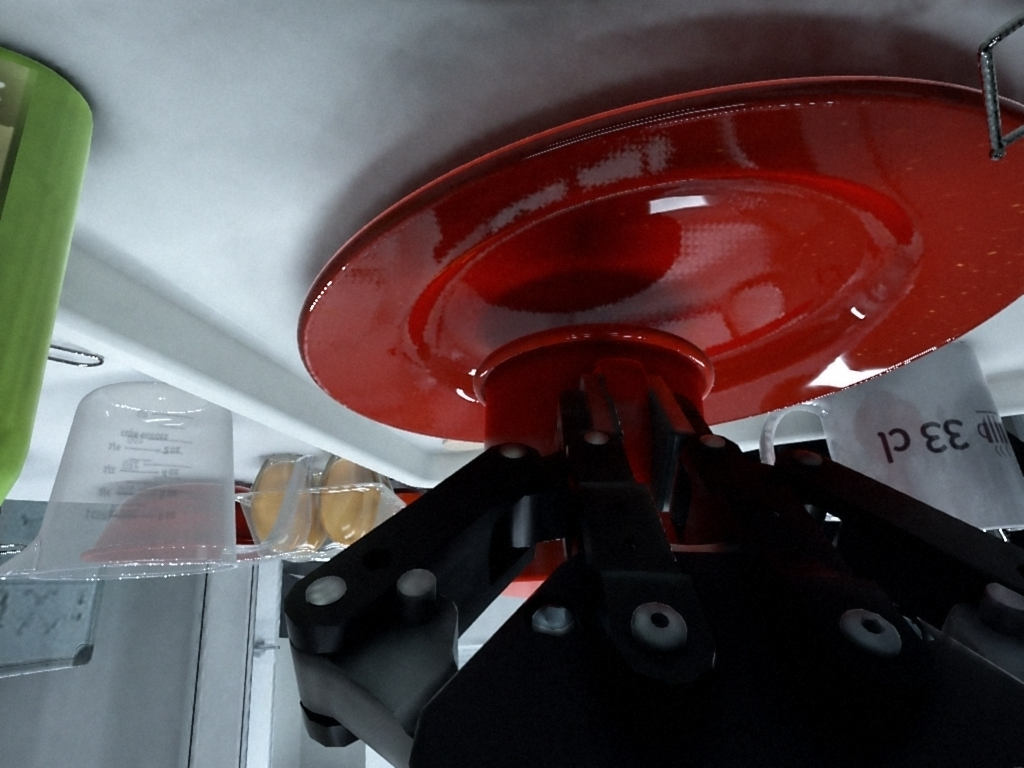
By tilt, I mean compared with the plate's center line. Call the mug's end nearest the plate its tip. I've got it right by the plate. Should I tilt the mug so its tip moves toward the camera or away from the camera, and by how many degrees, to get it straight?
Tip toward the camera, 6°
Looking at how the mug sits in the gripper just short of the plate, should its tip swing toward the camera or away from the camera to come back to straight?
Its tip should swing 6° toward the camera.
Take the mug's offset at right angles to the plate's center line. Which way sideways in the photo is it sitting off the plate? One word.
left
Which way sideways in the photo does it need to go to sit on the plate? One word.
right
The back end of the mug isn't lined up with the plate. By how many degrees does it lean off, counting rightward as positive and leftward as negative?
-5°
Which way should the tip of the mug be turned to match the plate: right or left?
Left
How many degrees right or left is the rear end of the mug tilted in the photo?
5° left.
